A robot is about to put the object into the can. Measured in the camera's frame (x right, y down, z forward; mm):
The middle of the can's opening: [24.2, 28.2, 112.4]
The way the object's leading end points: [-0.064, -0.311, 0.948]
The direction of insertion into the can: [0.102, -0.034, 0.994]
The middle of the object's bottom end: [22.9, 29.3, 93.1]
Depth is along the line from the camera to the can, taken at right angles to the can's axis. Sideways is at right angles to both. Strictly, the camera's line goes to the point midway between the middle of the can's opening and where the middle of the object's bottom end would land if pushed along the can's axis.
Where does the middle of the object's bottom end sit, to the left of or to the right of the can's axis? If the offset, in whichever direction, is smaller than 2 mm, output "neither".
neither
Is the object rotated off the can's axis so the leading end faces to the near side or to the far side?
Near side
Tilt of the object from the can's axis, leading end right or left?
Left
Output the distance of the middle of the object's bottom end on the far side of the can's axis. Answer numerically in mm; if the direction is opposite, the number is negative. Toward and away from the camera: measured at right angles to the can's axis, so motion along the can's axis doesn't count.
1
